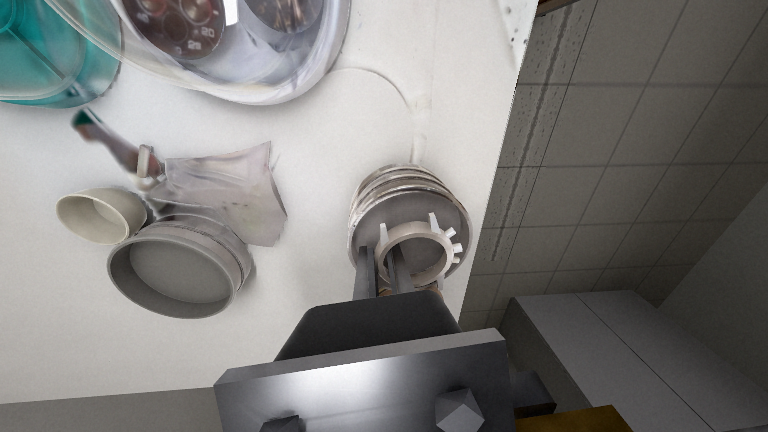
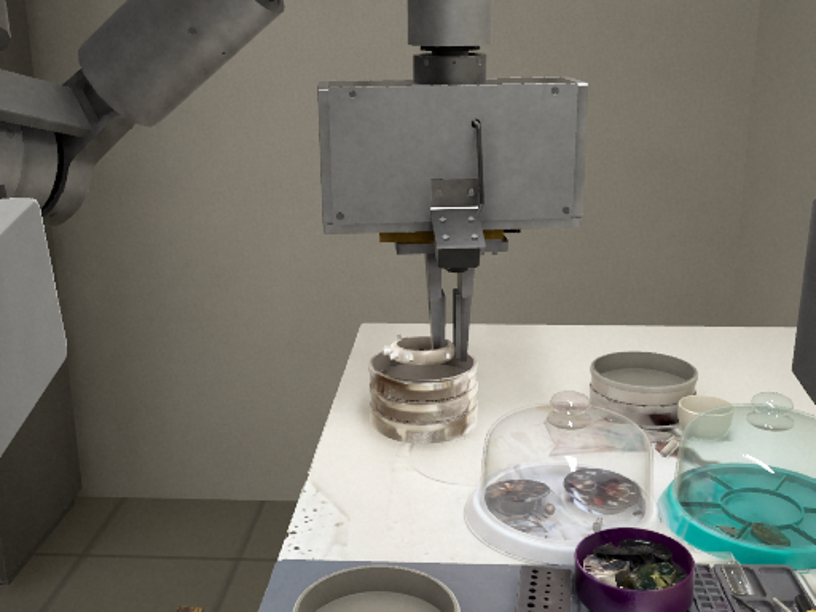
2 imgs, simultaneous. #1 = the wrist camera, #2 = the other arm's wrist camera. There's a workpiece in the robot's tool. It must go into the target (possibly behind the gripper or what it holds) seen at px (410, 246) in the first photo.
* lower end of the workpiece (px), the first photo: (412,250)
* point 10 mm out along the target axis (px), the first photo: (414,258)
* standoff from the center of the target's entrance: 2.9 mm
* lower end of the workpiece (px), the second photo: (422,357)
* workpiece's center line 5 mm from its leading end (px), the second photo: (422,349)
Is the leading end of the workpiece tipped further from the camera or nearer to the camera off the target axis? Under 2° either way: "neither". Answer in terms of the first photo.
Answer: nearer
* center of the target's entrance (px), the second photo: (422,361)
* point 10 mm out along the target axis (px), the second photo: (422,346)
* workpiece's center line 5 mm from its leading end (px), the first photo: (413,257)
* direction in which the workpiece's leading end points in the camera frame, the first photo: [-0.08, -0.55, 0.83]
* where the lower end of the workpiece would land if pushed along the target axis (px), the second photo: (422,361)
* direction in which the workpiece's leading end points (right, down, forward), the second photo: [0.01, 0.98, 0.22]
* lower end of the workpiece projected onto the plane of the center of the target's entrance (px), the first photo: (411,247)
